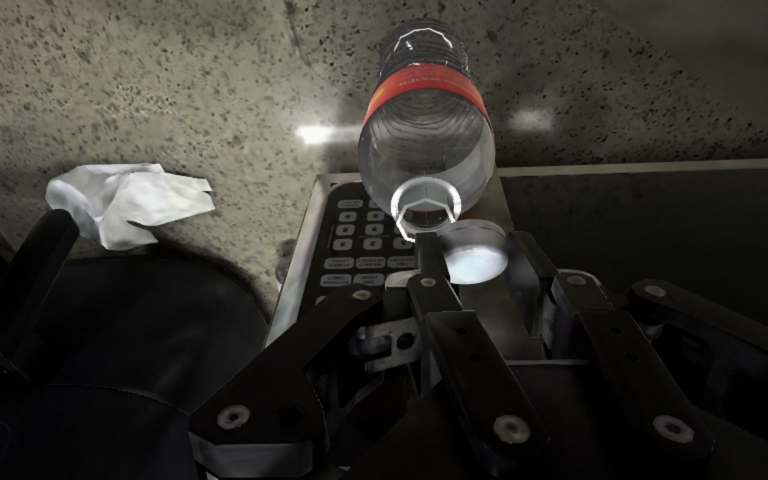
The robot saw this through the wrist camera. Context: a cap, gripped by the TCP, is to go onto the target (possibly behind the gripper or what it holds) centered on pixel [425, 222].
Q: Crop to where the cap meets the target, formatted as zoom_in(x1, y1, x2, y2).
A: zoom_in(360, 130, 610, 380)
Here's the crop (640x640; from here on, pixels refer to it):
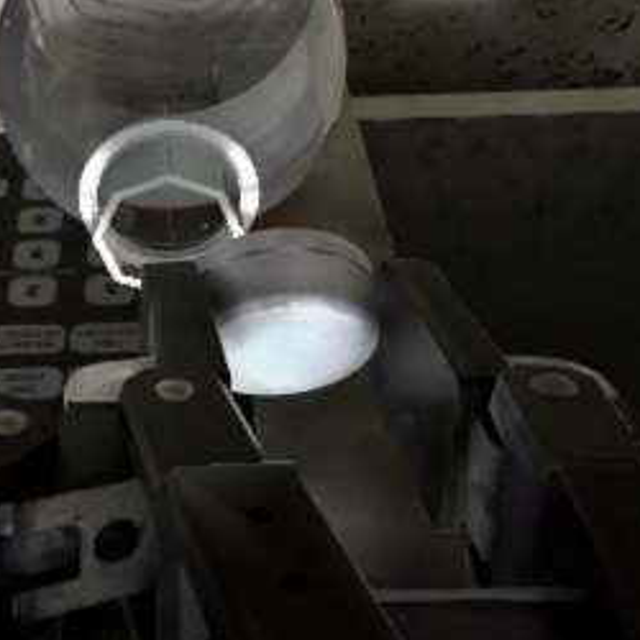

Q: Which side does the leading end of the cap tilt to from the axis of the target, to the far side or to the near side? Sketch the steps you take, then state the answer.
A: Leading end at (273, 283)
10 mm back along its center line: (282, 341)
If it were straight, that would be at (280, 328)
The difference has a component of 16.0 px to the far side
At about 5.32 px/mm, that's 16.0 / 5.32 = 3.0 mm
Its back end leans asin(3.0 / 10) = 17° that way, so its leading end points to the near side
Final answer: Near side

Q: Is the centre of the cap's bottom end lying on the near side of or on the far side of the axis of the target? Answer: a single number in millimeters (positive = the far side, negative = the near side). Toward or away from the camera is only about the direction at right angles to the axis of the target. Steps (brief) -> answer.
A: Leading end at (273, 283), target at (168, 237)
Gap along the axis ≈ 10.0 mm
Pushed straight on, it lands at (268, 241)
Its miss has a component of 13.4 px to the far side
Scale that way ≈ 5.23 px/mm
Offset = 13.4 / 5.23 = 2.6 mm
Final answer: 2.6

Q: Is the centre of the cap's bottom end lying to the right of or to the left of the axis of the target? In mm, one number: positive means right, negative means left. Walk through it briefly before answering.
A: Leading end at (273, 283), target at (168, 237)
Gap along the axis ≈ 10.0 mm
Pushed straight on, it lands at (268, 241)
Its miss has a component of 99.4 px right
Scale that way ≈ 6.62 px/mm
Offset = 99.4 / 6.62 = 15.0 mm
Final answer: 15.0
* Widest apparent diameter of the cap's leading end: 194 px
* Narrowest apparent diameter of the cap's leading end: 106 px
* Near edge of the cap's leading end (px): (273, 225)
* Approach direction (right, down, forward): [0.05, -0.63, 0.78]
